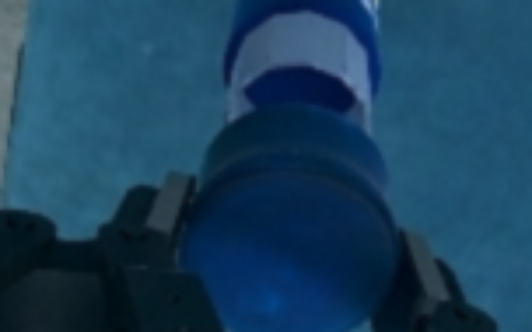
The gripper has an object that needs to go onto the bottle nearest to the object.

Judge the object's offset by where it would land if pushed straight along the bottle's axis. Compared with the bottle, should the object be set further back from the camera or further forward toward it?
Further forward
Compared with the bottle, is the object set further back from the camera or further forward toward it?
Further back
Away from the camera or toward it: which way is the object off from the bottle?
away
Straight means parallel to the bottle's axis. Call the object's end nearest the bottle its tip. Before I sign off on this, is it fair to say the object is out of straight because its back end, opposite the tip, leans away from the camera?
No
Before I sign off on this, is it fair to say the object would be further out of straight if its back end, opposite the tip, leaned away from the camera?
No
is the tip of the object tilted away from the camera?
yes
